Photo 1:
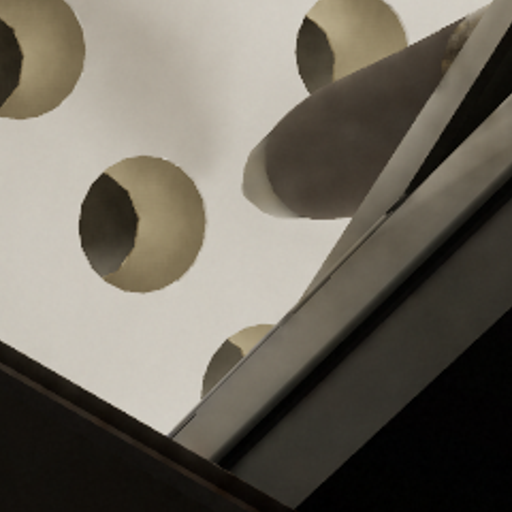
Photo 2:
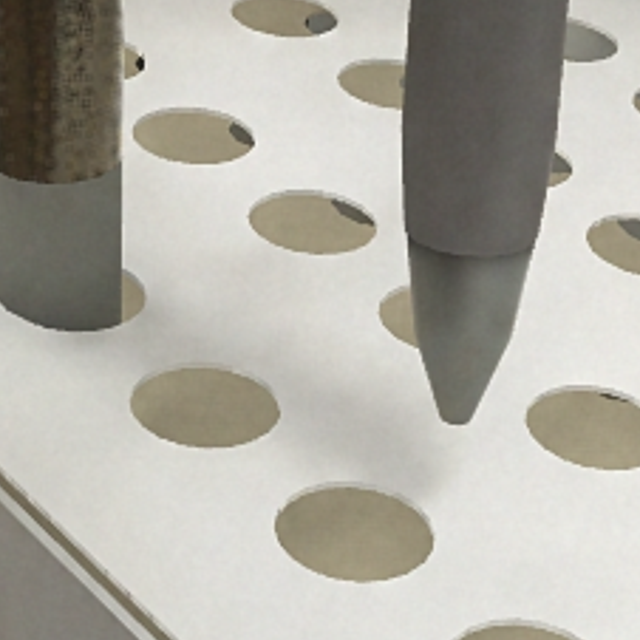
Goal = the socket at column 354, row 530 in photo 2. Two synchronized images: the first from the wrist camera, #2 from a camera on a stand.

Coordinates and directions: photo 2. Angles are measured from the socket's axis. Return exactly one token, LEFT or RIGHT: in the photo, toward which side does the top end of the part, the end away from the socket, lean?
LEFT
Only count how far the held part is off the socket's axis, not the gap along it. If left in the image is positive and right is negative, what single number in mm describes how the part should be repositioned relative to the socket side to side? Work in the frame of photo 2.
+6 mm
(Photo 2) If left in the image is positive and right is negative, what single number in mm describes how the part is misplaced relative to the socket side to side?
-6 mm
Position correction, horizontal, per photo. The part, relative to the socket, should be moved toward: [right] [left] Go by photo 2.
Left
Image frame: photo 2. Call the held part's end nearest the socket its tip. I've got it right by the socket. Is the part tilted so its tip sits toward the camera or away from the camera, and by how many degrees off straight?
Tip toward the camera, 6°
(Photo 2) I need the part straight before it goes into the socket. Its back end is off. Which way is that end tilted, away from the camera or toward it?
Away from the camera.
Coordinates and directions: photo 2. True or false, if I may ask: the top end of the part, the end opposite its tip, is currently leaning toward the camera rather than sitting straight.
False
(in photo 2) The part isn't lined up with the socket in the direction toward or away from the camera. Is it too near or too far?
Too far
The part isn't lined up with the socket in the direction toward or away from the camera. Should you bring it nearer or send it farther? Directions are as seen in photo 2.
Nearer
